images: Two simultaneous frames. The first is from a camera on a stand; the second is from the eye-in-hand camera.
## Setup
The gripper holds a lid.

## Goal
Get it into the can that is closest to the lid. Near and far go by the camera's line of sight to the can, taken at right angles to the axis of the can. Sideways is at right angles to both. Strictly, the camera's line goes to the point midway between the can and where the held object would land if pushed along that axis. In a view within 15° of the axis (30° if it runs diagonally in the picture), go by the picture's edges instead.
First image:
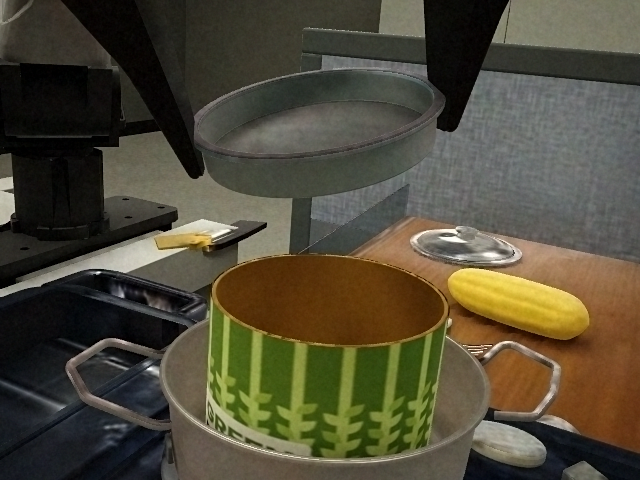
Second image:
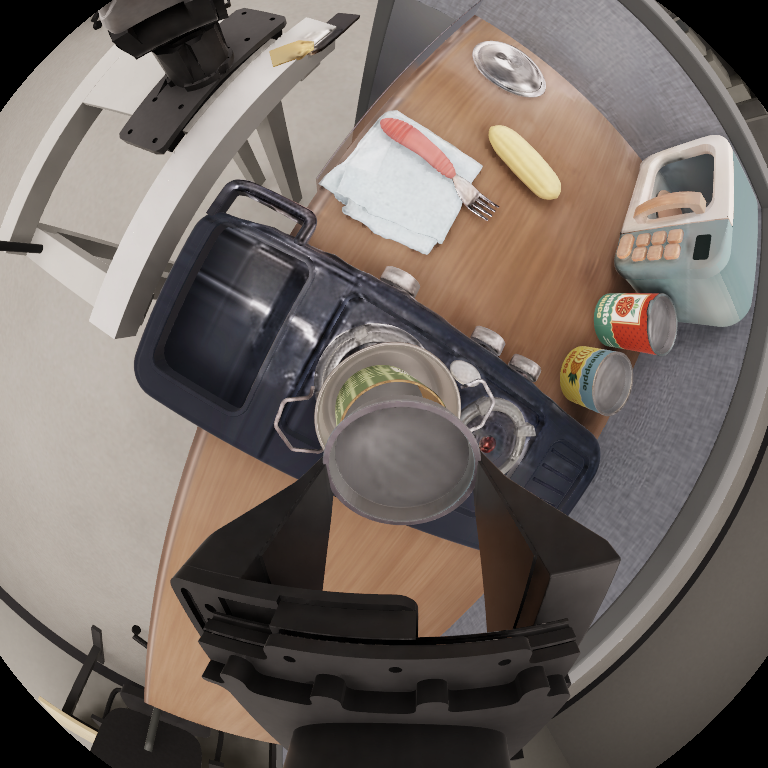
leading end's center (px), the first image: (320, 146)
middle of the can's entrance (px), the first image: (330, 292)
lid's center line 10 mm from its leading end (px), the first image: (314, 109)
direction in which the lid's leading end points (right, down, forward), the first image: [0.13, 0.86, 0.50]
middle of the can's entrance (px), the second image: (396, 436)
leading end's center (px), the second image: (401, 456)
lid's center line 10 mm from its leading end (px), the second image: (401, 471)
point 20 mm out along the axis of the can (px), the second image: (404, 451)
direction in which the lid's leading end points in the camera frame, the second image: [0.06, -0.39, 0.92]
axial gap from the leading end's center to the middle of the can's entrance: 38 mm
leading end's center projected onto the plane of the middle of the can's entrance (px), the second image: (386, 427)
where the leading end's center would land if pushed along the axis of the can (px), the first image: (310, 284)
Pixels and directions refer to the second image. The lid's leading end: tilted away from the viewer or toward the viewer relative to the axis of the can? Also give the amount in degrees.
toward, 5°
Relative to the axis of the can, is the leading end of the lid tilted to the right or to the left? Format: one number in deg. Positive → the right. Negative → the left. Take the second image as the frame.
16
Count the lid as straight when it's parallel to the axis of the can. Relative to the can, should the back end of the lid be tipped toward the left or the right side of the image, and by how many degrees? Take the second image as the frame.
Toward the right side, 16 degrees
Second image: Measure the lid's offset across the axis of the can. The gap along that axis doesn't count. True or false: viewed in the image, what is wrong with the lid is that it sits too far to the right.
False
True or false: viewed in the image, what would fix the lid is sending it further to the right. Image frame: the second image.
True
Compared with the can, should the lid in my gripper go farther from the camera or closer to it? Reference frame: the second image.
It should go farther from the camera.
